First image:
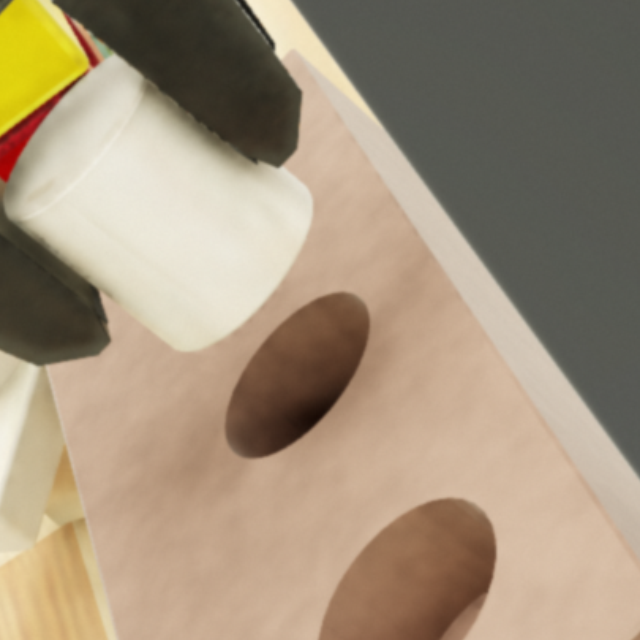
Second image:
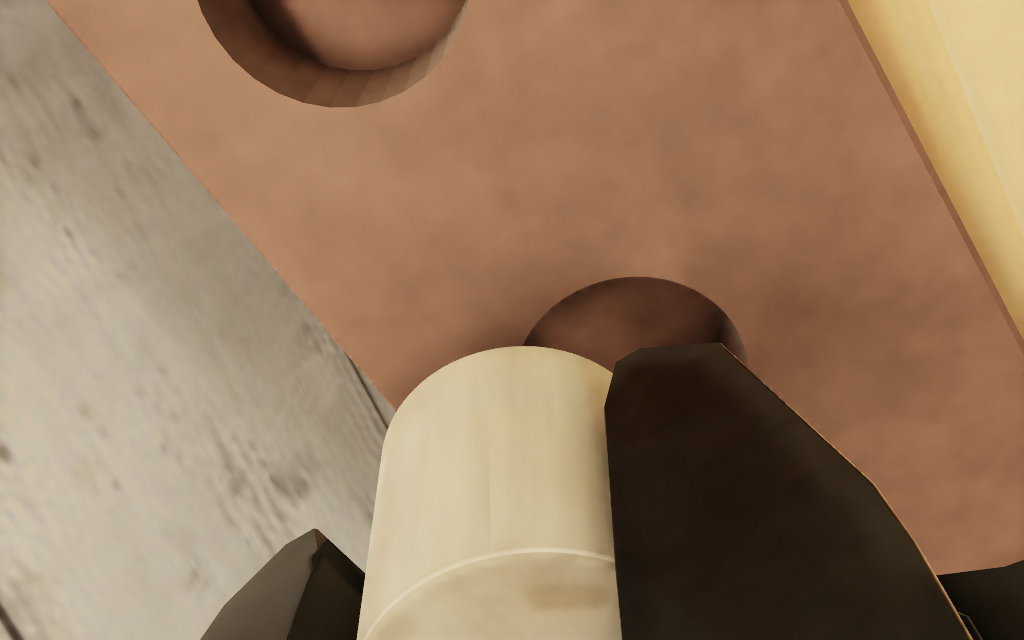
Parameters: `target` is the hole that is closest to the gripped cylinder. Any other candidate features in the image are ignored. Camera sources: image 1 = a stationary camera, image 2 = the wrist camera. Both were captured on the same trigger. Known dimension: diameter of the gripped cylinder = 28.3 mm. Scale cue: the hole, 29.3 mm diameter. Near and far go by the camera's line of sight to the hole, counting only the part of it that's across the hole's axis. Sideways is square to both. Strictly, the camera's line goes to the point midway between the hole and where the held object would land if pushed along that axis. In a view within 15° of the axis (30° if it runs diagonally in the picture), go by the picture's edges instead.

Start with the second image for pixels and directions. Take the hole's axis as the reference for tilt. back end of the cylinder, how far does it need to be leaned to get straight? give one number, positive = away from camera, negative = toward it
-2°
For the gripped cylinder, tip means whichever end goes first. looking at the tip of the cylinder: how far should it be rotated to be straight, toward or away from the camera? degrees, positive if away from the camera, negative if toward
+2°
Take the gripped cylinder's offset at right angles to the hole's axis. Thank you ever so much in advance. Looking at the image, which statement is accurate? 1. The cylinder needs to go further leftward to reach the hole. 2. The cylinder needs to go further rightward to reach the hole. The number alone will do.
2
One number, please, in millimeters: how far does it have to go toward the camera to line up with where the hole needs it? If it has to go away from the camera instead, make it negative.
-6 mm
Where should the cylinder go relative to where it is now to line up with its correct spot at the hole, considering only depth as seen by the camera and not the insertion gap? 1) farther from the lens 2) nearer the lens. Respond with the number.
1
